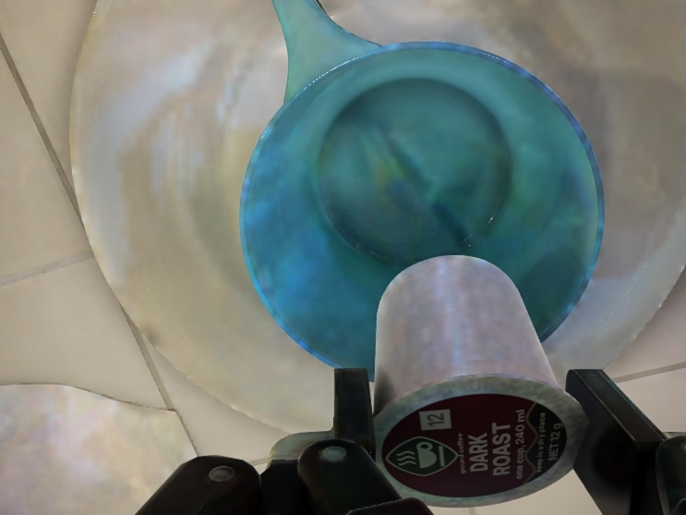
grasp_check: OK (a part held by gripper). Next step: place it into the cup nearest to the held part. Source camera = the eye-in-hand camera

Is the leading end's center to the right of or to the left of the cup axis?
right
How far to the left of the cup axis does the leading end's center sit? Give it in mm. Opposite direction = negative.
-4.7
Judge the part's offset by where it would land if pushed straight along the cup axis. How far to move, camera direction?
18.0 mm toward the camera.
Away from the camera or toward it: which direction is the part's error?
Away from the camera.
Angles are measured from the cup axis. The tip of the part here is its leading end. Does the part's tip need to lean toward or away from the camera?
It needs to lean away from the camera.
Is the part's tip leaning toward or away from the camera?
It's leaning toward the camera.
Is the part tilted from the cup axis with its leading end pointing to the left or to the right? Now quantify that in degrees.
left, 1 degree
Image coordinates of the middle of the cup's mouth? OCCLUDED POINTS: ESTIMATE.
(418, 231)
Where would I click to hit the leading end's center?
(446, 301)
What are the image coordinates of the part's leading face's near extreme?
(440, 252)
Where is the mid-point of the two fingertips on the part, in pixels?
(462, 402)
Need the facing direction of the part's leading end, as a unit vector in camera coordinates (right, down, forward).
[-0.01, -0.68, 0.74]
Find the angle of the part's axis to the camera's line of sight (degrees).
46 degrees
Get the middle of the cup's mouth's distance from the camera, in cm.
19.2 cm
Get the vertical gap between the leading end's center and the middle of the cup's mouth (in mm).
7.7 mm
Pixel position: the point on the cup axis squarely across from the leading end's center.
(419, 241)
